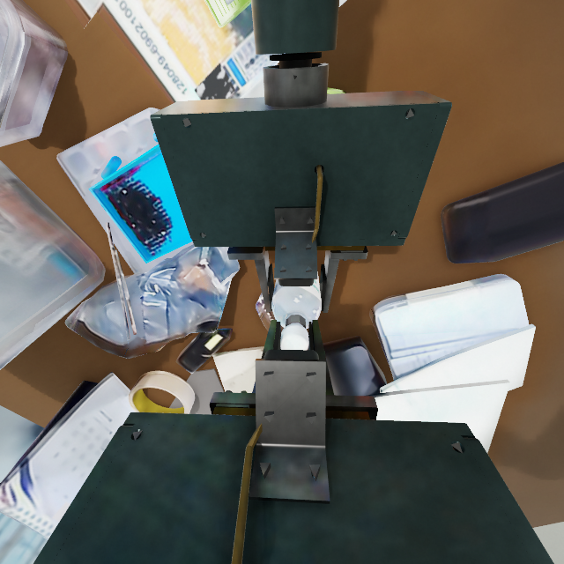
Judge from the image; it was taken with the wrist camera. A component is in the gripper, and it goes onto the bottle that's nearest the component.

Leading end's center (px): [294, 336]
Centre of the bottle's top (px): [295, 329]
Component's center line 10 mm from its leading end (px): [294, 343]
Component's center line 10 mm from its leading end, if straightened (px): [294, 345]
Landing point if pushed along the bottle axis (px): [294, 332]
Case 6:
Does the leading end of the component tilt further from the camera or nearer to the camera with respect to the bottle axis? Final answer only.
Further
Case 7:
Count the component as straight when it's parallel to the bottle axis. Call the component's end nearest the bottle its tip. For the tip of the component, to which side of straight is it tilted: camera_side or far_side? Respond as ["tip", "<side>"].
["tip", "far_side"]
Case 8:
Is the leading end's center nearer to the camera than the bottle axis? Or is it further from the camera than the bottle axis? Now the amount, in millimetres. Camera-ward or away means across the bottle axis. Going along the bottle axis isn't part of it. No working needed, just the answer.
3.0 mm further
